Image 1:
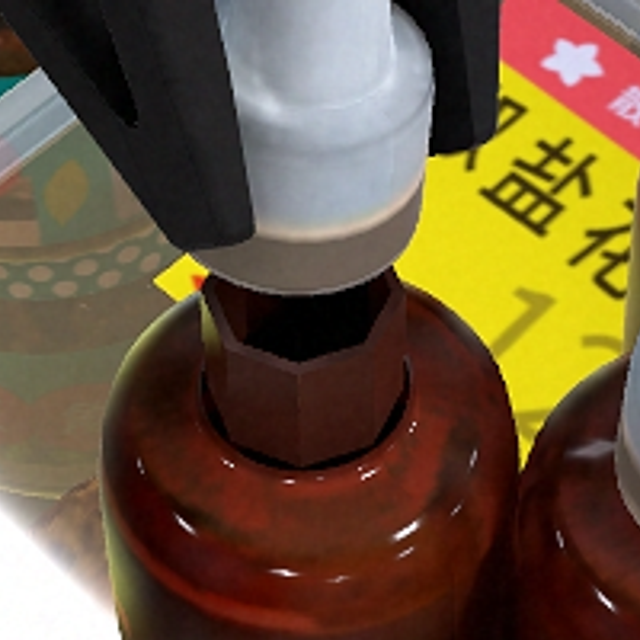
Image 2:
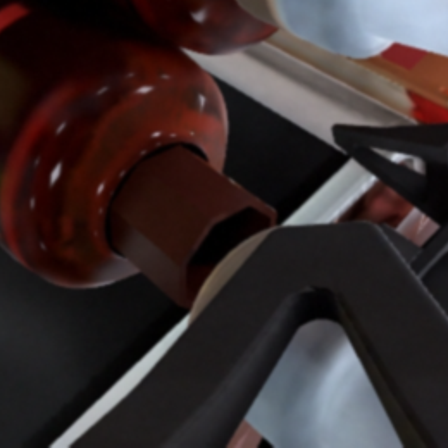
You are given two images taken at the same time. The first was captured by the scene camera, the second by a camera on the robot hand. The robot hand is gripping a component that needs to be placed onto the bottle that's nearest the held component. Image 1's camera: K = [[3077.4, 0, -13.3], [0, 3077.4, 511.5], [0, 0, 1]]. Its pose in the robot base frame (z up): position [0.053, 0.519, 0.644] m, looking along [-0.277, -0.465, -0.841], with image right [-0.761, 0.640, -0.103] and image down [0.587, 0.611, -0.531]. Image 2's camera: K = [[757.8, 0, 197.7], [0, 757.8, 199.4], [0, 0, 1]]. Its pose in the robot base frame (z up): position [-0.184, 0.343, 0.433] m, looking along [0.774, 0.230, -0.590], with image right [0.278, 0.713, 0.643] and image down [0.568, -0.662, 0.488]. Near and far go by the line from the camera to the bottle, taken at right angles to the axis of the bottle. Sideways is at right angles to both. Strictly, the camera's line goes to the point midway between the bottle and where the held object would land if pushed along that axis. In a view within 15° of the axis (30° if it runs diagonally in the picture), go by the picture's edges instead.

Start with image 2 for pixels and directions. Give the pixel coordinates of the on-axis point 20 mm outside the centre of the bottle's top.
[319, 330]
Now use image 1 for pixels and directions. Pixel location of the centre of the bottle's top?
[301, 289]
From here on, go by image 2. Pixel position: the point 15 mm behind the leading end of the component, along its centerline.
[328, 362]
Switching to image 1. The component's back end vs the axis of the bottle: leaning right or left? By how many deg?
5° right
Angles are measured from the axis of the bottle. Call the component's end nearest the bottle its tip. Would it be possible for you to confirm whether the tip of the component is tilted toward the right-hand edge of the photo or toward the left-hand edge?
It is tilted toward the left-hand edge.
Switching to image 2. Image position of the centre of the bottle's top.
[228, 258]
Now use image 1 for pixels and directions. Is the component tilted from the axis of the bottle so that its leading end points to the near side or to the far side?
near side
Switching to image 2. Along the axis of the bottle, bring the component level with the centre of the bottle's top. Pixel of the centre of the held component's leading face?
[212, 266]
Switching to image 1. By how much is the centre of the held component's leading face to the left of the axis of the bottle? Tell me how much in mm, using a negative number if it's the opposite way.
+1
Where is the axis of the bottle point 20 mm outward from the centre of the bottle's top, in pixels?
[298, 177]
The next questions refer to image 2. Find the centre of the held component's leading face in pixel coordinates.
[259, 305]
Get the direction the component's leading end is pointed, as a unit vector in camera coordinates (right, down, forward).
[-0.57, -0.42, 0.71]
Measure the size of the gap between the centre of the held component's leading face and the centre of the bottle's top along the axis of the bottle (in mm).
11
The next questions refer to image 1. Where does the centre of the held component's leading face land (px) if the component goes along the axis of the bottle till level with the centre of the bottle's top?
[292, 265]
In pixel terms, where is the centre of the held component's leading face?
[290, 204]
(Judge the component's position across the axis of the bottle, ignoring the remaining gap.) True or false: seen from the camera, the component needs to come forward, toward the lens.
True
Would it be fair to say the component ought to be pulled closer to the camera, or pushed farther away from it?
pulled
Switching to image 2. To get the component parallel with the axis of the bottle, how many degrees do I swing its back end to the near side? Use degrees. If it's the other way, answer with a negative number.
-9
